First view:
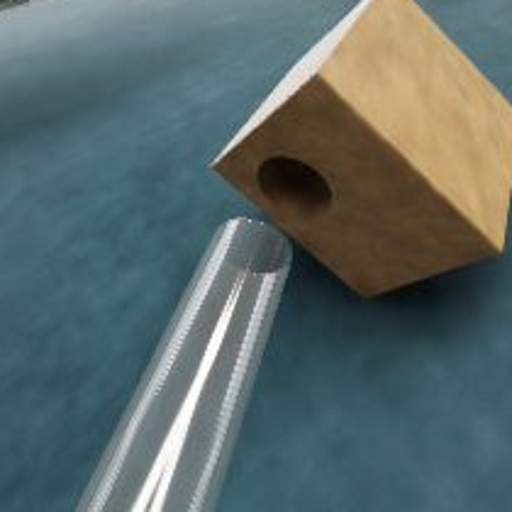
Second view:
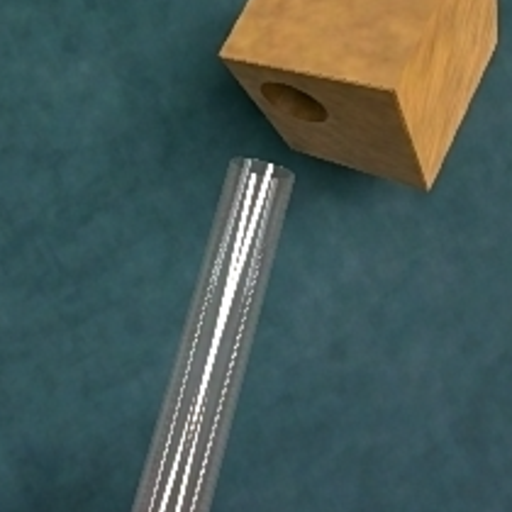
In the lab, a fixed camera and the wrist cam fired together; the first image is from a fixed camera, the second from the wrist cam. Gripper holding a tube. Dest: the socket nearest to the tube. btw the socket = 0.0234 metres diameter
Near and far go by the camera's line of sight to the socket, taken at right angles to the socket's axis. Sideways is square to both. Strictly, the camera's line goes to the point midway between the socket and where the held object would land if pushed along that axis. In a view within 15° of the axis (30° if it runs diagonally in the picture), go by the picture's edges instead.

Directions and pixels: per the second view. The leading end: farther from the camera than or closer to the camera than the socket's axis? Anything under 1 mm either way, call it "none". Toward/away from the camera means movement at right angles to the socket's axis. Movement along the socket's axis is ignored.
closer

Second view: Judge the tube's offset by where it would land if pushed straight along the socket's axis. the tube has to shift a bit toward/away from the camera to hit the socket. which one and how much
away, 3 mm

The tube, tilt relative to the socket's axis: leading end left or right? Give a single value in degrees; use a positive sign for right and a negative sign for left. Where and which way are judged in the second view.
-12

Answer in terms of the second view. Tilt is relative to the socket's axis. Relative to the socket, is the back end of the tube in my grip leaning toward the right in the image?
Yes
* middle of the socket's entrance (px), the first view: (294, 188)
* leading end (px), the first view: (253, 247)
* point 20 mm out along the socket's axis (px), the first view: (261, 242)
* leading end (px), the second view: (262, 168)
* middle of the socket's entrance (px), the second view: (293, 102)
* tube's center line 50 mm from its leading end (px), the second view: (217, 335)
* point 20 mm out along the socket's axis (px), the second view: (264, 158)
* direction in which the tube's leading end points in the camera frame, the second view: [0.28, -0.94, 0.18]
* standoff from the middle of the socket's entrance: 24 mm
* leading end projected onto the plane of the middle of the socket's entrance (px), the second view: (297, 101)
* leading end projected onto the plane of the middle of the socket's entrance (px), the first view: (293, 181)

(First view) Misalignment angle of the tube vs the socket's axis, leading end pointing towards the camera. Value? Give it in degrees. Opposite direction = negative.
-9

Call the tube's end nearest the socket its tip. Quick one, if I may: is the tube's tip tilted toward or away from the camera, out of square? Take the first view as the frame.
Away
